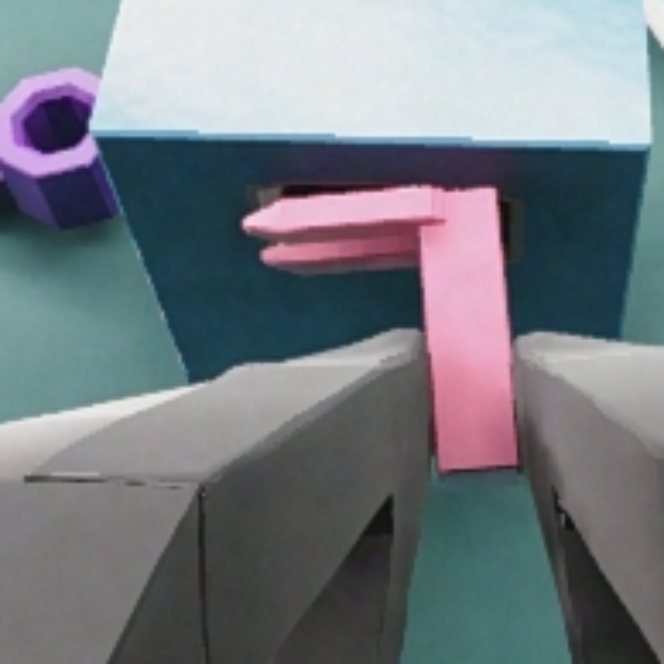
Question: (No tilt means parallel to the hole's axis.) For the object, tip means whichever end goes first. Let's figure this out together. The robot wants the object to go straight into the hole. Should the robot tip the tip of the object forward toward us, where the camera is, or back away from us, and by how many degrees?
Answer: Back away from us, 12.0 degrees.
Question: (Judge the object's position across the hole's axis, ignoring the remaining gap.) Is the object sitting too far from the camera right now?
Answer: No
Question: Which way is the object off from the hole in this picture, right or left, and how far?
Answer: Left, 1.4 mm
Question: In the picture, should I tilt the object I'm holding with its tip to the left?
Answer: No
